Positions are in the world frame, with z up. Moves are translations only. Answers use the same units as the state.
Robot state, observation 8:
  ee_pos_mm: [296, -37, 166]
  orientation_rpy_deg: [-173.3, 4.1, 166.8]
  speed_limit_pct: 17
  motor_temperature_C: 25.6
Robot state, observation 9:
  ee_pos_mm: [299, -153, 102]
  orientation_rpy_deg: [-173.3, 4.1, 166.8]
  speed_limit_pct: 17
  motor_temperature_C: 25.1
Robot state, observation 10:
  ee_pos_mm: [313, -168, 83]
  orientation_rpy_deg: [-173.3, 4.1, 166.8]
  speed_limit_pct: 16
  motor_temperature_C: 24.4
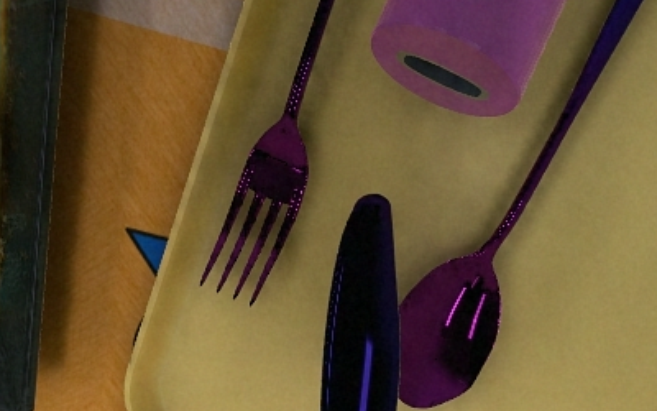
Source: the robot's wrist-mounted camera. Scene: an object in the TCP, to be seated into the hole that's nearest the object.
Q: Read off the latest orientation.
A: [-173.3, 4.1, 166.8]
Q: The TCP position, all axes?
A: [313, -168, 83]
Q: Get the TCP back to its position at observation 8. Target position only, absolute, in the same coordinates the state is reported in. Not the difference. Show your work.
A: Now at [313, -168, 83]
Move by [-17, 131, 83]
x: 313 - 17 = 296
y: -168 + 131 = -37
z: 83 + 83 = 166
So: [296, -37, 166]
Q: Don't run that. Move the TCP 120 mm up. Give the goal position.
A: [313, -168, 203]
